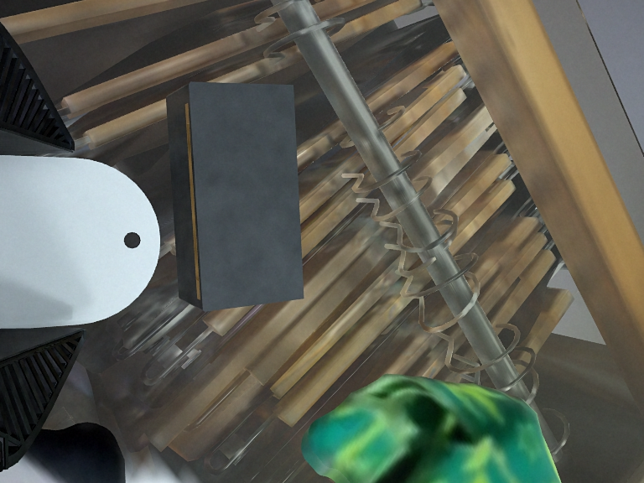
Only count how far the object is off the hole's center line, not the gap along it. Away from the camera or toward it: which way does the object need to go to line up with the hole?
away
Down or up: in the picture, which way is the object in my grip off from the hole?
down
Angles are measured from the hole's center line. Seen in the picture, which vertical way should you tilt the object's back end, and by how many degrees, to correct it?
Down, 3°
